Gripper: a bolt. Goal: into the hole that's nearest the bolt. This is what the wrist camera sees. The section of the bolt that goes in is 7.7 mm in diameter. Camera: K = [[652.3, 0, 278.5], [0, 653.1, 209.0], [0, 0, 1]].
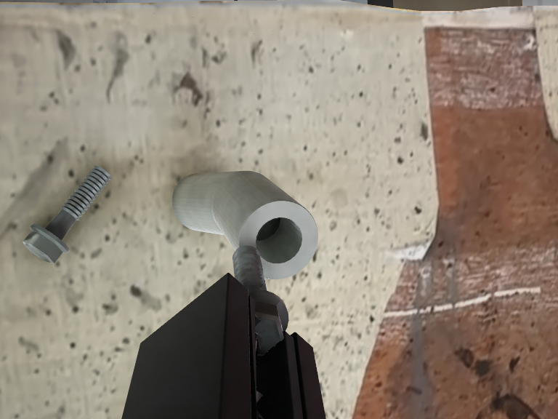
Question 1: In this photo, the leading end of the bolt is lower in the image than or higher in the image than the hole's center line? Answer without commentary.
Lower
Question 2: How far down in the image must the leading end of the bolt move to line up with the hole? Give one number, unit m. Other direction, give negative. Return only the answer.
-0.0035
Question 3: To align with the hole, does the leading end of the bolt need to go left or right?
Right
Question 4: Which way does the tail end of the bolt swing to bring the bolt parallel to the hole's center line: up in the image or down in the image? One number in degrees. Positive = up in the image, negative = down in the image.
9
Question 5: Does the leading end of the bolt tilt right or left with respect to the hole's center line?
Right
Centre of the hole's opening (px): (279, 240)
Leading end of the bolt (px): (246, 257)
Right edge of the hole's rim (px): (302, 238)
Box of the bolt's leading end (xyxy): [232, 245, 260, 270]
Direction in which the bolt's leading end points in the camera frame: [-0.12, -0.40, 0.91]
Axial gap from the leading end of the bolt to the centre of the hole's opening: 0.0019 m
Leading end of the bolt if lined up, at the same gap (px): (281, 242)
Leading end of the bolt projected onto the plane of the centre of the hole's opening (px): (244, 255)
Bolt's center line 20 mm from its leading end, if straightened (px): (264, 283)
